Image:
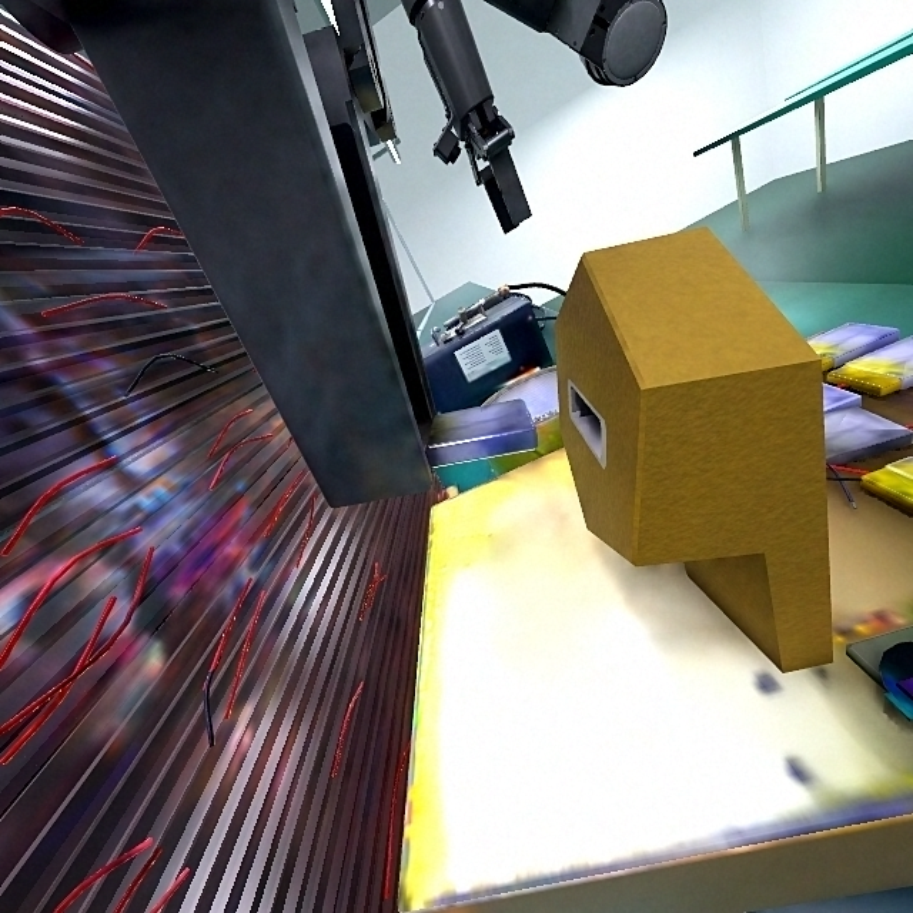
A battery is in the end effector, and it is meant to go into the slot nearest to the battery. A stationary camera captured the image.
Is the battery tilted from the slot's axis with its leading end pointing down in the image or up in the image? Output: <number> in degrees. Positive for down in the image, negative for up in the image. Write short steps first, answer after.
Leading end at (530,421)
50 mm back along its center line: (325,459)
If it were straight, that would be at (323,454)
The difference has a component of 5.1 px down in the image
At about 4.12 px/mm, that's 5.1 / 4.12 = 1.2 mm
Its back end leans asin(1.2 / 50) = 1° that way, so its leading end points up in the image
Answer: -1
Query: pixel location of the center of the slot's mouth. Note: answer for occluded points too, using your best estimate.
(584,418)
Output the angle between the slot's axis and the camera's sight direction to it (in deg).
76 degrees
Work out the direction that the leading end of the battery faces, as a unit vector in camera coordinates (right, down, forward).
[0.98, -0.18, -0.13]
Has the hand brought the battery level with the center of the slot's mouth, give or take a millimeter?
No
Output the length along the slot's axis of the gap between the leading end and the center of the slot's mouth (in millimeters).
11.7 mm
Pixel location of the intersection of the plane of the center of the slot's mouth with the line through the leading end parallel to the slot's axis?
(584,412)
